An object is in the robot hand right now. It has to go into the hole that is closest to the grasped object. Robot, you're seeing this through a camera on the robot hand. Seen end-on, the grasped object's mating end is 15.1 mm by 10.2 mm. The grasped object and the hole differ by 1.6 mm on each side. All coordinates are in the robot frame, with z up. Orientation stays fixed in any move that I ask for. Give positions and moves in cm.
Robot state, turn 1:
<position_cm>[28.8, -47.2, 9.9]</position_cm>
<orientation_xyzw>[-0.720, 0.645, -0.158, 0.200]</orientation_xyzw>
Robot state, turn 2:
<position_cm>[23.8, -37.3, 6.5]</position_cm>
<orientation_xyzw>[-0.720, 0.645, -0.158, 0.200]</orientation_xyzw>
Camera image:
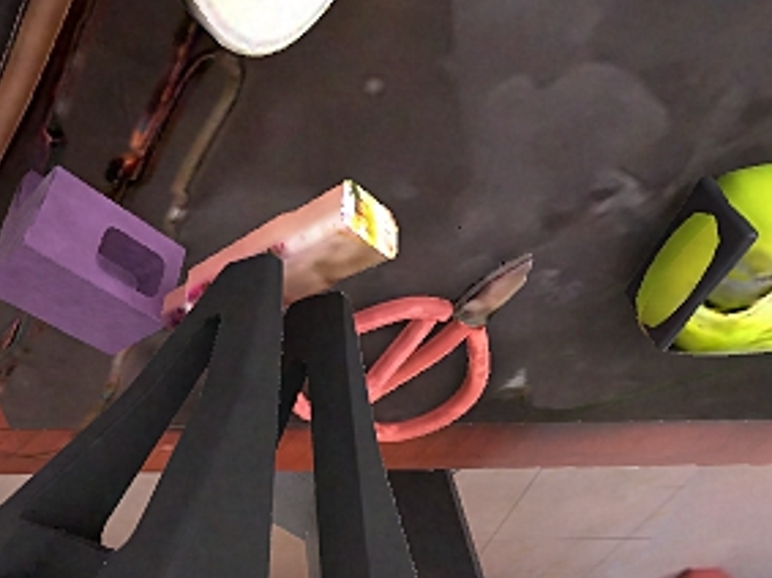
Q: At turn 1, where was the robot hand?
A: [28.8, -47.2, 9.9]
